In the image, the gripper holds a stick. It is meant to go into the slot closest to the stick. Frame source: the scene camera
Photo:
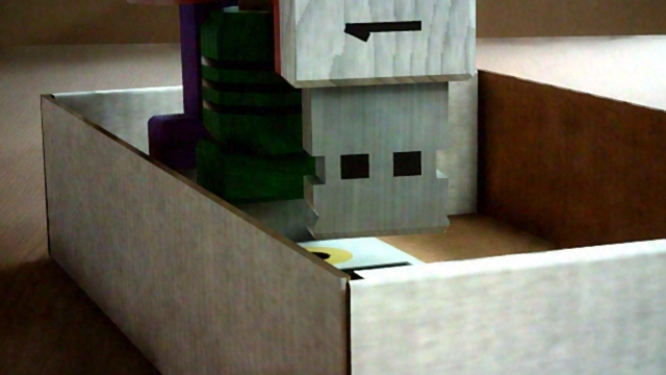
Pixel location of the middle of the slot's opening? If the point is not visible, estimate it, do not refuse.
(346, 278)
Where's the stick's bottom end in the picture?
(376, 232)
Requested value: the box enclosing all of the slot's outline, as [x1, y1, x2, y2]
[260, 263, 432, 294]
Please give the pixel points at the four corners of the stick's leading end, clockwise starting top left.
(305, 230), (435, 223), (448, 233), (314, 241)
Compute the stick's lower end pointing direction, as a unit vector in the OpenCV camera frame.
[0.02, 0.98, 0.19]
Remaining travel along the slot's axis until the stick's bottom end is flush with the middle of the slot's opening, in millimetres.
12.3 mm
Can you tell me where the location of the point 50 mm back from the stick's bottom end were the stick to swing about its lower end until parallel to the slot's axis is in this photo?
(373, 30)
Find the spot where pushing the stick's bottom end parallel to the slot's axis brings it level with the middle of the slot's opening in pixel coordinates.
(376, 280)
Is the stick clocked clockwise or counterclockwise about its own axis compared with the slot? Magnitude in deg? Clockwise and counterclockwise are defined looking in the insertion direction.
Clockwise, 10 degrees
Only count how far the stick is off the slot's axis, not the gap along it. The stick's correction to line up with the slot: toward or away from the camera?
Away
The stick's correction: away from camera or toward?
Away from the camera.
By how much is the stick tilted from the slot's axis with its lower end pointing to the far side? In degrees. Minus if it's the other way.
1
